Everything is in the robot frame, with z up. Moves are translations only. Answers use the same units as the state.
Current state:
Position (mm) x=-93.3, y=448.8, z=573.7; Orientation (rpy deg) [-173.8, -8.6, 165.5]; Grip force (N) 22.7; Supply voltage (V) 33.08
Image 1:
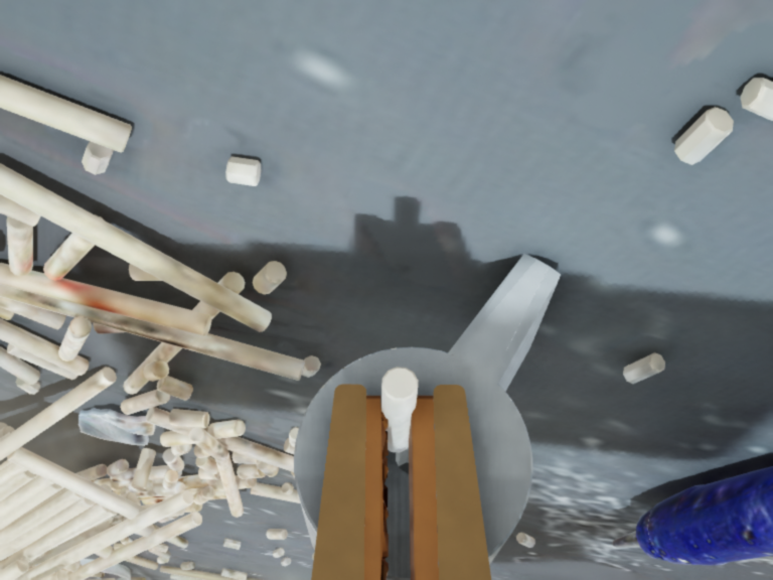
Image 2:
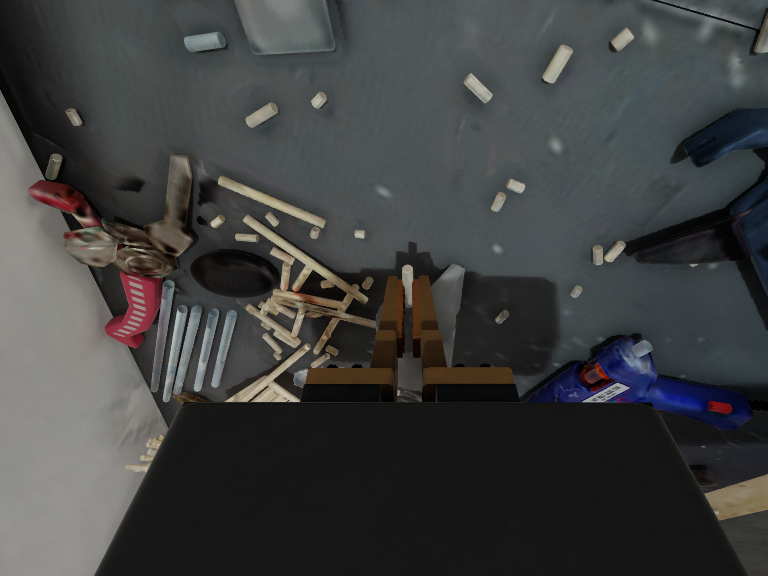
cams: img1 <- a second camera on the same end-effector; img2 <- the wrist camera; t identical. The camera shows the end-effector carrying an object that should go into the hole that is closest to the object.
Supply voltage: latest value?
33.08 V
